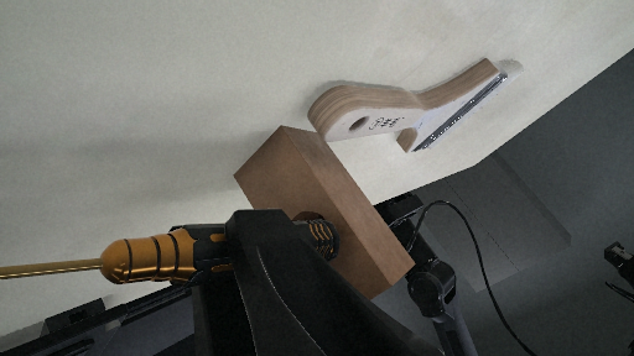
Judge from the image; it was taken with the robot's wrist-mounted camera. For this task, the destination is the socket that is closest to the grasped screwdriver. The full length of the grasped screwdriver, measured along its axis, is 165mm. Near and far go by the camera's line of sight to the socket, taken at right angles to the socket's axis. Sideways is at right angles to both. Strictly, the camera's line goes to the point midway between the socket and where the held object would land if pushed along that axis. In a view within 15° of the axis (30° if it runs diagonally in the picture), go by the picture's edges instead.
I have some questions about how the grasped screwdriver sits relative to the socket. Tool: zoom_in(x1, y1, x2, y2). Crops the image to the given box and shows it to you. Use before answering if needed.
zoom_in(170, 86, 440, 356)
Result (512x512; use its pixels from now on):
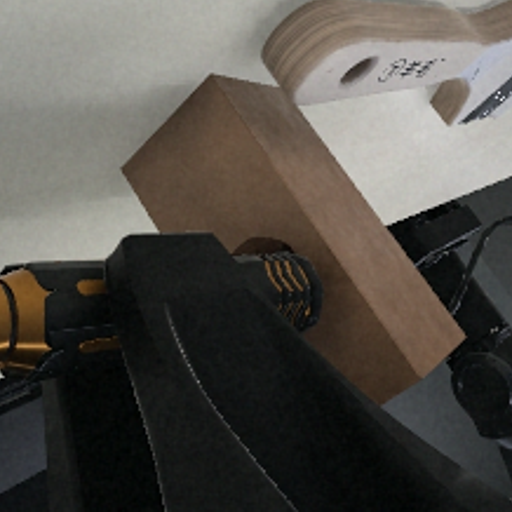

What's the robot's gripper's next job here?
Tilt the grasped screwdriver's tail end 9 deg down in the image and 10 deg closer to the camera, pivoting on its leading end. Move the grasped screwdriver 4.0 mm up in the image and 9.1 mm farther from the camera. Then push it straight in.

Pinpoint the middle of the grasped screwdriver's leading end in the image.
[292, 294]

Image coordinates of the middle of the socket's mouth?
[265, 285]

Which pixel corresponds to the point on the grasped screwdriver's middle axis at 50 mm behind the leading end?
[104, 313]

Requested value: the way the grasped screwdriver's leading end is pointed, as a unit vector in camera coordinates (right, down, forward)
[0.66, 0.07, 0.75]

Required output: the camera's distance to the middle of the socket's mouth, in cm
16.4 cm

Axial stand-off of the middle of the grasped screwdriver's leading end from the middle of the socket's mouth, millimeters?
4.7 mm

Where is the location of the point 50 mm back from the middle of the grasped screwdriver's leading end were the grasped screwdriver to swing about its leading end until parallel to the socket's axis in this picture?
[149, 347]

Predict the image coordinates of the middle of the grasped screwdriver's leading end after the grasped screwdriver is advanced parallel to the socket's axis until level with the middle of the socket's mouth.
[301, 291]
